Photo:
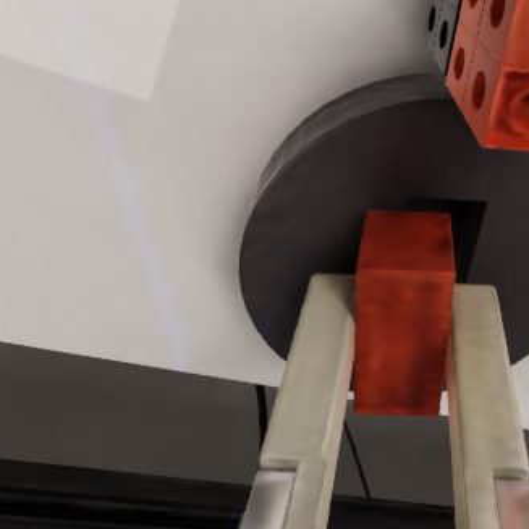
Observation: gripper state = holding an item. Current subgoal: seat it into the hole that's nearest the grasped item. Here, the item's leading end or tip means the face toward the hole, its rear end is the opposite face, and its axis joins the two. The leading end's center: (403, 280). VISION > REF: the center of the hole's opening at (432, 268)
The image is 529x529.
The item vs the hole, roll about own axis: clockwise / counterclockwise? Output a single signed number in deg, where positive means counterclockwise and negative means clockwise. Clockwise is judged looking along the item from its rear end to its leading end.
6
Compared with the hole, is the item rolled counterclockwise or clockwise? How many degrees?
counterclockwise, 6 degrees
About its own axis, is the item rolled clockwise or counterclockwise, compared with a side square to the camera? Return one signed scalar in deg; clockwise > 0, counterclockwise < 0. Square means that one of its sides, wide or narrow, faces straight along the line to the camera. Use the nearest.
1
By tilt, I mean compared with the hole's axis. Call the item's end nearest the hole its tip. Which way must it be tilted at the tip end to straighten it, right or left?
left
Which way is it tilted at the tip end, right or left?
right
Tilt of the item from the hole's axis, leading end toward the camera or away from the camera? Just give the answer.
away
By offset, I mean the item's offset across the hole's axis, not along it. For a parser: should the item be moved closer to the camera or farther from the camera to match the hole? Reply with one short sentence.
It should be moved farther from the camera.
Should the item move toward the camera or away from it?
away
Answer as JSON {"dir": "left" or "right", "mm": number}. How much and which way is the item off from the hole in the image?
{"dir": "left", "mm": 11}
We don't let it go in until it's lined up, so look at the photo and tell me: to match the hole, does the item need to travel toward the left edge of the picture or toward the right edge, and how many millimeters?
Toward the right edge, 11 mm
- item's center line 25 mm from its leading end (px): (401, 338)
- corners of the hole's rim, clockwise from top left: (407, 196), (487, 201), (453, 330), (381, 330)
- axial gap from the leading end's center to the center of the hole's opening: 6 mm
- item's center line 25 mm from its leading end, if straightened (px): (413, 338)
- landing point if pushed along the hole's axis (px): (401, 270)
